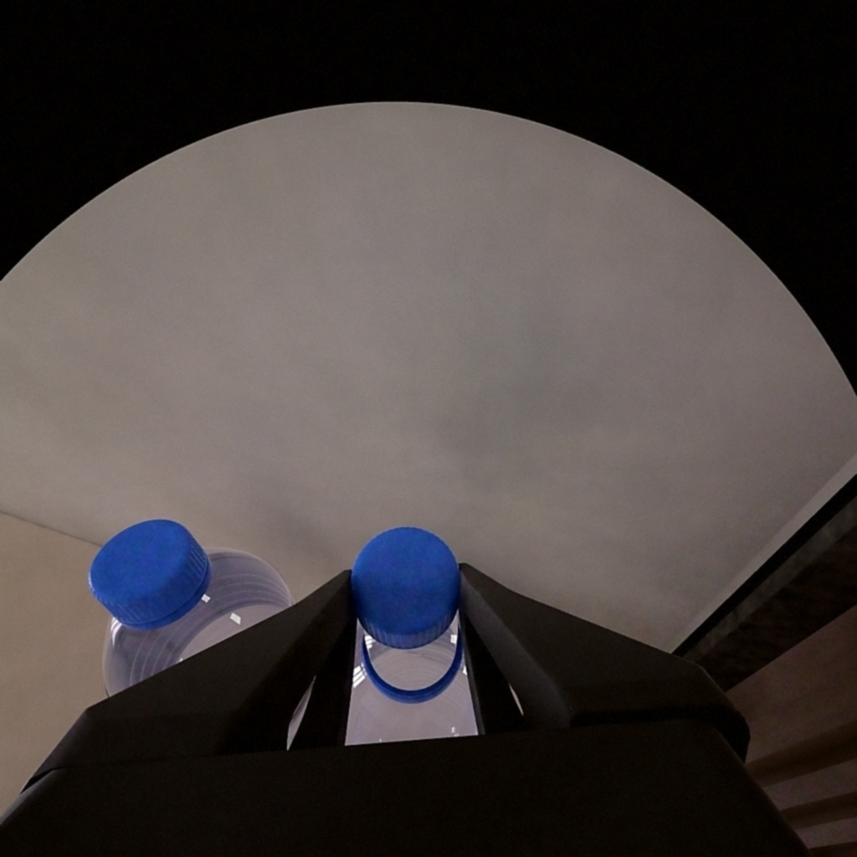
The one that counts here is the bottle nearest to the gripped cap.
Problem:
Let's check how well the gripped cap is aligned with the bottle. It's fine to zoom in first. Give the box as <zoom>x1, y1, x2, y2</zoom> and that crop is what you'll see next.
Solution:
<zoom>310, 470, 560, 720</zoom>
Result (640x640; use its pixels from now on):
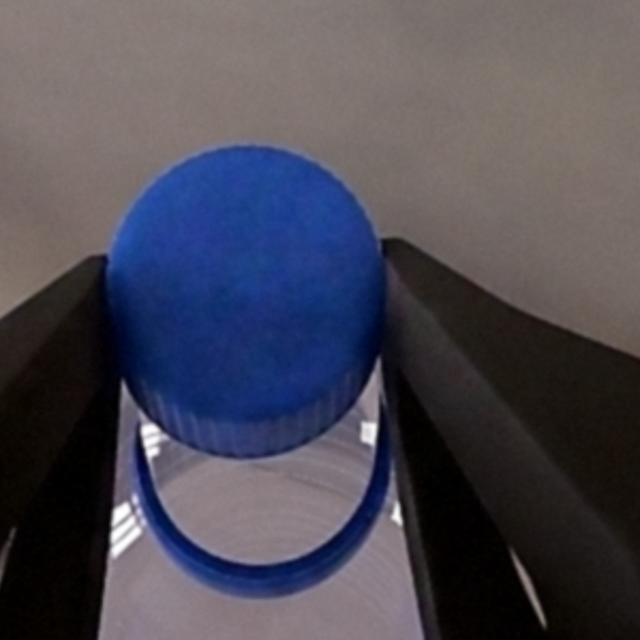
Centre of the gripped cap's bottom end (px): (248, 313)
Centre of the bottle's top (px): (259, 398)
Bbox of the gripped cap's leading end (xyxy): [112, 186, 382, 460]
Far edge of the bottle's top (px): (252, 285)
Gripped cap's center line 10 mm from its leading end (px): (245, 279)
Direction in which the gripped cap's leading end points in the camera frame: [-0.01, 0.63, 0.77]
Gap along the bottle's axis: 4.2 mm
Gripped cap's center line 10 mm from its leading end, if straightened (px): (245, 267)

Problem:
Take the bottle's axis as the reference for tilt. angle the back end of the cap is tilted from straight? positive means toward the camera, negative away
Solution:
+7°

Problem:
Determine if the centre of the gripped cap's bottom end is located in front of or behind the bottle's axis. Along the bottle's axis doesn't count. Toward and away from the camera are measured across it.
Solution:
Behind

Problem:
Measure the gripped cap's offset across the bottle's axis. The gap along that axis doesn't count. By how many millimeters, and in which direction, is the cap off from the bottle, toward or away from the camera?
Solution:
7.6 mm away from the camera
